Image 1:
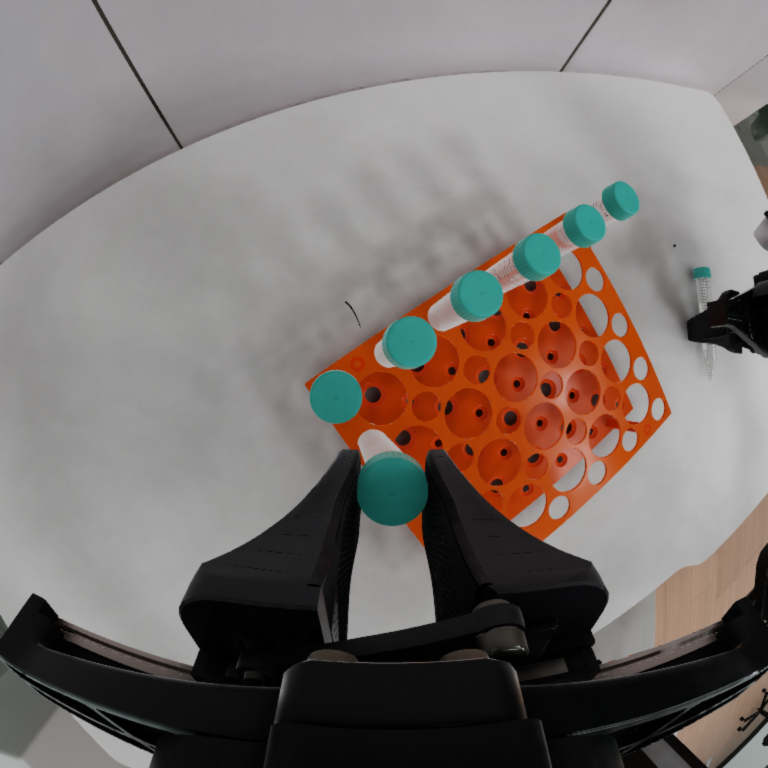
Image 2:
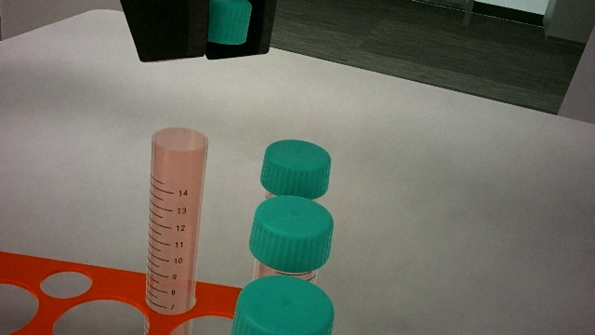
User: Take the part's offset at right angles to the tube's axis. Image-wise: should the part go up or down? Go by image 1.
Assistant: Down

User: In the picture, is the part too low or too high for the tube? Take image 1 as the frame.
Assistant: It's too high in the picture.

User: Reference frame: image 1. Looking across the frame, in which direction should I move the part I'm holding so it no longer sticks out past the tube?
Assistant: To the right.

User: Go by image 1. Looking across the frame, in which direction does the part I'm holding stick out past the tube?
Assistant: To the left.

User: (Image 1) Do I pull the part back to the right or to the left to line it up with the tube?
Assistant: right

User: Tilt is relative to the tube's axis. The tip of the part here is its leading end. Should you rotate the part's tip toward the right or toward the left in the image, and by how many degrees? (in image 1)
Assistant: Toward the left, 7°

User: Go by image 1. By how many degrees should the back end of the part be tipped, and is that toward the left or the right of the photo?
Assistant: 7°, toward the right.

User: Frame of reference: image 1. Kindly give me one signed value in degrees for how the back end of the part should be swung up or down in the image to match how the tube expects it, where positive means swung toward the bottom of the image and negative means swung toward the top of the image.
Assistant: +3°

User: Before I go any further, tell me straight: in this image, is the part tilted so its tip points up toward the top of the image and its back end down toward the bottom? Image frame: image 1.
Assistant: No
